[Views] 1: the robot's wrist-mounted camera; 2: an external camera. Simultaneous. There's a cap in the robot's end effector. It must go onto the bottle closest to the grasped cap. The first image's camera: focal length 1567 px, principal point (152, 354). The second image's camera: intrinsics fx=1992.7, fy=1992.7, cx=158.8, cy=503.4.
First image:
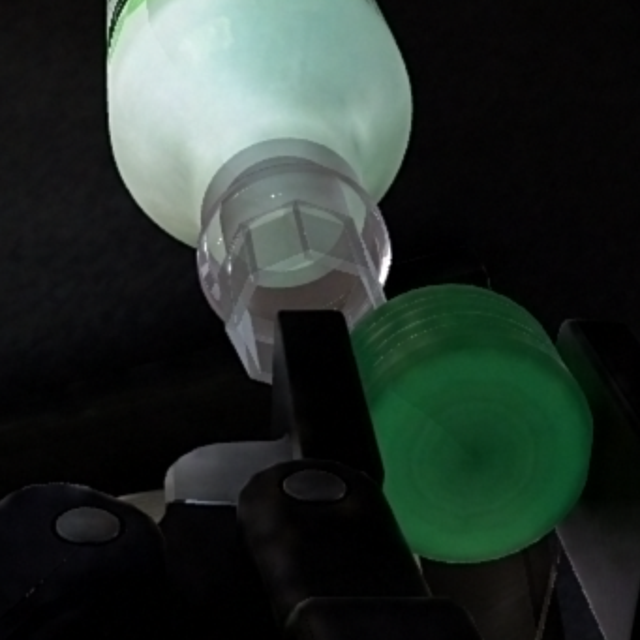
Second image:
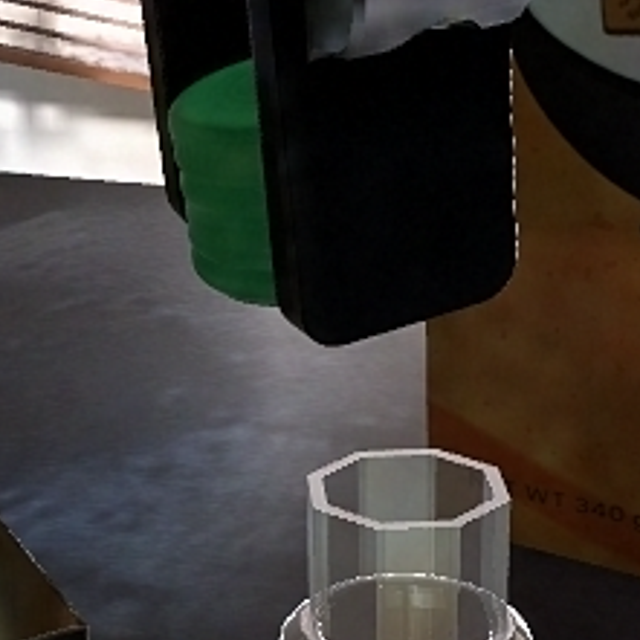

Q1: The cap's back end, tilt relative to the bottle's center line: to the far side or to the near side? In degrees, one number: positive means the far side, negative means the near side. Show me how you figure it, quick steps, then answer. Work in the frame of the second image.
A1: If it were straight, the cap would be seen about 73° from end-on
It's seen about 68° from end-on
Its back end leans 73 - 68 = 5° to the near side, so its leading end points to the far side
=> -5

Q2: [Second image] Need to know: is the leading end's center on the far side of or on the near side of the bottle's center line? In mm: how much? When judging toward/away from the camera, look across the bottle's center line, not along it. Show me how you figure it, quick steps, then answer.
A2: The second image: leading end at (324, 258), bottle at (406, 487)
The first image: leading end at (440, 389), bottle at (309, 324)
Let g be the gap along the axis, d the offset away from the second image's camera, and s the offset to the right in the second image
s ≈ -7.9 mm
In the second image it looks 22.4 mm out along the axis: 0.92 g + 0.4 d + 0.01 s = 22.4
In the first image it looks 12.3 mm across the axis (right is positive): 0.76 d - 0.64 s = 12.3
Solving: g = 20.3 mm, d = 9.5 mm
=> 9.5 mm to the far side
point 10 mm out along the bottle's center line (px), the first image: (319, 366)
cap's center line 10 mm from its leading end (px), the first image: (457, 425)
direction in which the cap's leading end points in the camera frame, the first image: [0.00, -0.35, 0.93]
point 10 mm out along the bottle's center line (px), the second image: (407, 391)
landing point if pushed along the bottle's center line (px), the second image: (326, 450)
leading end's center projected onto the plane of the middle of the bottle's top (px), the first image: (408, 300)
